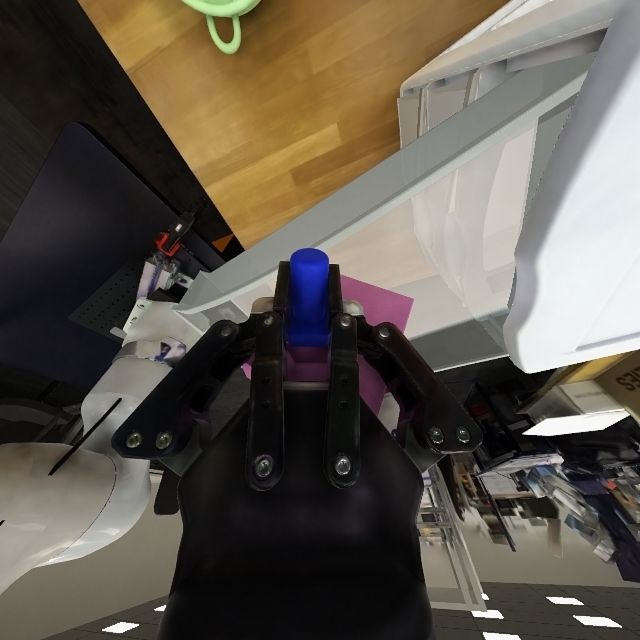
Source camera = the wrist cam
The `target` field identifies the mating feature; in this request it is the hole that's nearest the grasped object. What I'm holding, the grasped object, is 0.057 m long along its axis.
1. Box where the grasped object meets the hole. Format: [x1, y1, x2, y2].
[230, 240, 410, 420]
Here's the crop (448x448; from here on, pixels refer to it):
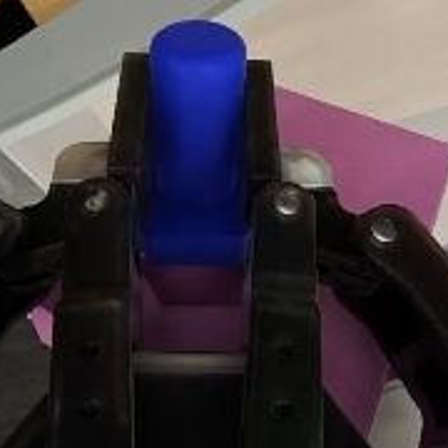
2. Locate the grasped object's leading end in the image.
(196, 210)
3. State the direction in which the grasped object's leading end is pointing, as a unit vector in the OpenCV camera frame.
[-0.05, 0.71, 0.71]
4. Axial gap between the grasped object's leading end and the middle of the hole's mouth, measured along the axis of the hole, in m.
0.0018 m
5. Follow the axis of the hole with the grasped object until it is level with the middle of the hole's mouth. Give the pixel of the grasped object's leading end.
(196, 214)
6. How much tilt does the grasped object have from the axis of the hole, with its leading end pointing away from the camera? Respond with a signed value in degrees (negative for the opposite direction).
0
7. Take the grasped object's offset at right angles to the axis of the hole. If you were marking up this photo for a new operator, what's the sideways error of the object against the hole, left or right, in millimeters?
Left, 4.3 mm
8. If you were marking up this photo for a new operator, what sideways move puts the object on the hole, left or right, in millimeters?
Right, 4.3 mm
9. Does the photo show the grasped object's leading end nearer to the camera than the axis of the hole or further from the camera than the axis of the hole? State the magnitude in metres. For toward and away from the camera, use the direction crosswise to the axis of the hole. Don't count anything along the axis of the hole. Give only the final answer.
0.0107 m further
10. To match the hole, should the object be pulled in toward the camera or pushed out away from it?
Pulled in
